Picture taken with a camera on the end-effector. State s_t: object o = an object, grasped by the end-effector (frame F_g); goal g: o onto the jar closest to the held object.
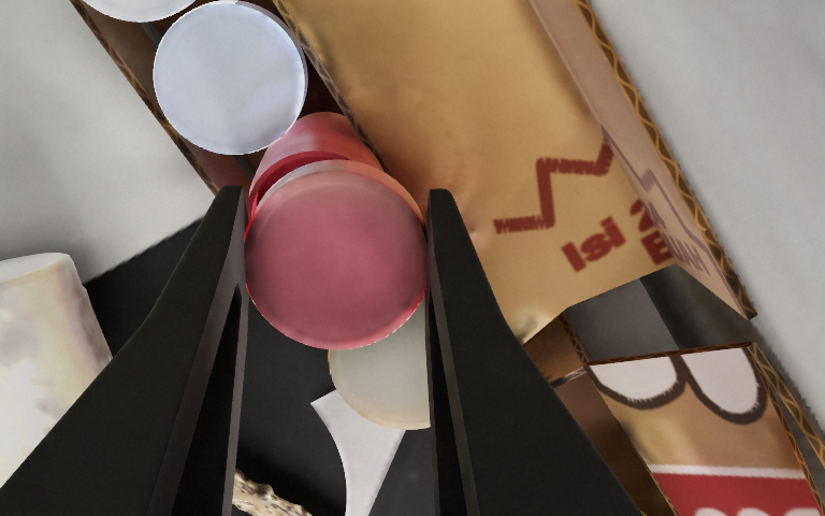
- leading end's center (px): (338, 247)
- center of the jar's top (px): (316, 220)
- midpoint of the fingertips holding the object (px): (337, 207)
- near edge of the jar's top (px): (324, 150)
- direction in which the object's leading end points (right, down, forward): [-0.03, -0.30, 0.95]
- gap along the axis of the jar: 9 mm
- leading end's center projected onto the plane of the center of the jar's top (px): (339, 232)
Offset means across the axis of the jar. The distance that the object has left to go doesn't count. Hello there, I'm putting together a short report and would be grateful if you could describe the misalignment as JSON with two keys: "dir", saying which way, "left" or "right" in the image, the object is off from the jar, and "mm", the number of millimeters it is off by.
{"dir": "right", "mm": 4}
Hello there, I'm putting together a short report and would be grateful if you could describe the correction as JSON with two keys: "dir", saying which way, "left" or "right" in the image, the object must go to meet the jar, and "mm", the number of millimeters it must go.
{"dir": "left", "mm": 4}
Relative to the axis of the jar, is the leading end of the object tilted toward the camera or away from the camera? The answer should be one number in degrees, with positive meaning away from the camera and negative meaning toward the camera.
1
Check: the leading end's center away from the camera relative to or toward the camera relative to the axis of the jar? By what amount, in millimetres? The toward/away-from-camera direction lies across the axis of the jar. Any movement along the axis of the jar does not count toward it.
away, 2 mm
